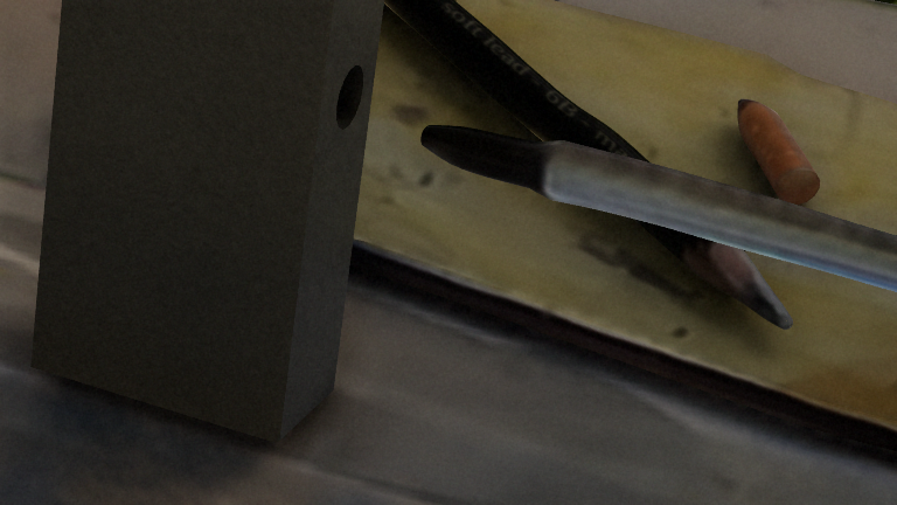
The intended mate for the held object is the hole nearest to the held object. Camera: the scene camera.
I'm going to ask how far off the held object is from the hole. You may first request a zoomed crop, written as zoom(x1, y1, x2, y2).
zoom(270, 0, 650, 380)
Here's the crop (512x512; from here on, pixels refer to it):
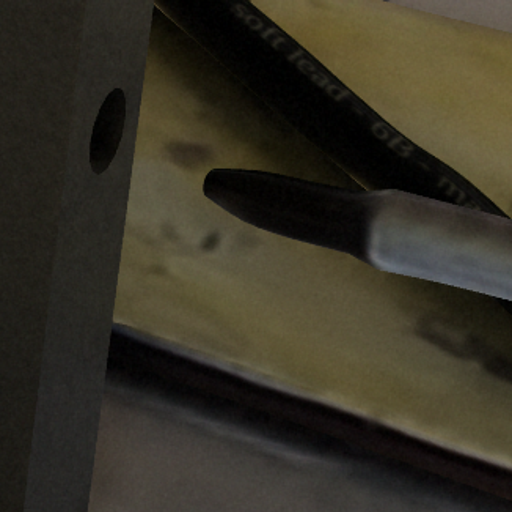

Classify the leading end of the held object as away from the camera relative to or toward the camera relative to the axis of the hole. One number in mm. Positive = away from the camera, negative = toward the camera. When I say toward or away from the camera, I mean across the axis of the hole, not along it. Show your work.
Leading end at x=206, y=182, hole at x=107, y=131
Gap along the axis ≈ 14.8 mm
Pushed straight in, it lands at x=97, y=152
Its miss has a component of 4.4 px toward the camera
Scale that way ≈ 2.66 px/mm
Offset = 4.4 / 2.66 = 1.7 mm
Answer: -1.7

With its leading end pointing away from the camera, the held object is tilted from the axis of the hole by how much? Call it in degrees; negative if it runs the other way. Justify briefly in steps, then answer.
Leading end at x=206, y=182
30 mm back along its center line: x=433, y=244
If it were straight, that would be at x=434, y=244
The difference has a component of 0.8 px toward the camera
At about 2.07 px/mm, that's 0.8 / 2.07 = 0.4 mm
Its rear end leans asin(0.4 / 30) = 1° that way, so its leading end points away from the camera
Answer: 1

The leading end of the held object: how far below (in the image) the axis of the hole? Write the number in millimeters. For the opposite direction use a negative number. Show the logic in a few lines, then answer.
Leading end at x=206, y=182, hole at x=107, y=131
Gap along the axis ≈ 14.8 mm
Pushed straight in, it lands at x=97, y=152
Its miss has a component of 22.1 px down in the image
Scale that way ≈ 8.07 px/mm
Offset = 22.1 / 8.07 = 2.7 mm
Answer: 2.7

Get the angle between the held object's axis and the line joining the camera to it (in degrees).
72

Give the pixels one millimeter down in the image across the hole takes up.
8.1
